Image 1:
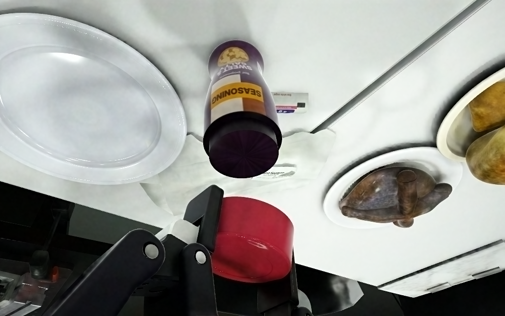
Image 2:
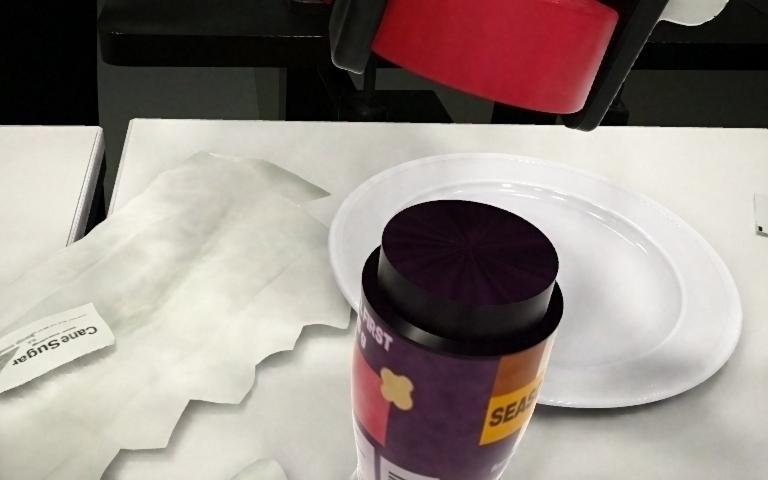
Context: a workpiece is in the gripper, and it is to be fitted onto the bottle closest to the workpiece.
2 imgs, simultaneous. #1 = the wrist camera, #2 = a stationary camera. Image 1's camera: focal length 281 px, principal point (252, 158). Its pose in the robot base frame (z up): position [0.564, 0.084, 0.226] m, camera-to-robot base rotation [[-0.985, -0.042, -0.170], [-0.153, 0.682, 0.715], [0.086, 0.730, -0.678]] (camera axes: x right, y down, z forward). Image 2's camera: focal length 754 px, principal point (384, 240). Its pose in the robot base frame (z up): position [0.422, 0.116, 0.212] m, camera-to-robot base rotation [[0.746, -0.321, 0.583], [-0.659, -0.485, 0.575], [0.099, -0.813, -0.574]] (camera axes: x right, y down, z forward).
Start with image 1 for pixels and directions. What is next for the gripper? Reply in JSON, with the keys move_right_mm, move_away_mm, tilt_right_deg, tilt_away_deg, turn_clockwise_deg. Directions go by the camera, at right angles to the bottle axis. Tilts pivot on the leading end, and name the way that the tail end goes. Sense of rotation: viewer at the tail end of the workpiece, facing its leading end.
{"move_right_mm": 1.9, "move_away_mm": -9.2, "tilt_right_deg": 14, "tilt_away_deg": 3, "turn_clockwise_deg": 0}
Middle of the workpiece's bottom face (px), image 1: (246, 225)
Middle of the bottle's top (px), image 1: (244, 156)
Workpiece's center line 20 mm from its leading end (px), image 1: (239, 261)
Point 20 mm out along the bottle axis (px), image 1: (246, 182)
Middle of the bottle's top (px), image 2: (470, 247)
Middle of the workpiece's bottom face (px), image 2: (470, 69)
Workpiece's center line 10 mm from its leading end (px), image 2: (486, 22)
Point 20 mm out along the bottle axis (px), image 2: (485, 174)
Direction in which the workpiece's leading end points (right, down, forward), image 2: [-0.28, 0.87, 0.41]
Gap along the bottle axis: 41.2 mm
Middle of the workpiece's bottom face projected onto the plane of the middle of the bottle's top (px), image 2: (442, 228)
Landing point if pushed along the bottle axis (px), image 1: (241, 166)
